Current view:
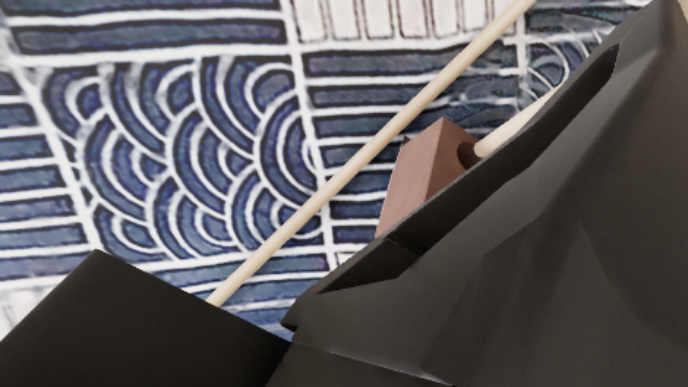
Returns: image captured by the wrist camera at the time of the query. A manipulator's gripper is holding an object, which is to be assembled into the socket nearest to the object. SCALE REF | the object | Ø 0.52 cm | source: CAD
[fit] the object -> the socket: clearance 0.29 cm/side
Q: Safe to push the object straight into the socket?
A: Not yet. Tilt the object's back end 16° further from the camera, pivoting on its leading end. Shift the object 3.9 mm nearer to the camera. Then push it straight in.

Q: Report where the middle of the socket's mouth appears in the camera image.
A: (470, 157)

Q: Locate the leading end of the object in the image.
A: (480, 150)

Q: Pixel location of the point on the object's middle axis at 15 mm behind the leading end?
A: (504, 134)

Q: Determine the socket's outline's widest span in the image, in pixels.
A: 34 px

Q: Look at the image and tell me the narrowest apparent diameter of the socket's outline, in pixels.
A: 22 px

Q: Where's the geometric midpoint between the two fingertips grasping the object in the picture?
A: (658, 25)

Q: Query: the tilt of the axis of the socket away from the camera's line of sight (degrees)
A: 50°

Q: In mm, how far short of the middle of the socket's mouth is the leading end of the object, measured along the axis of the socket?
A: 1.8 mm

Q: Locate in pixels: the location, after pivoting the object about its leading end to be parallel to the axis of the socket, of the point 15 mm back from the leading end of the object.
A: (513, 129)
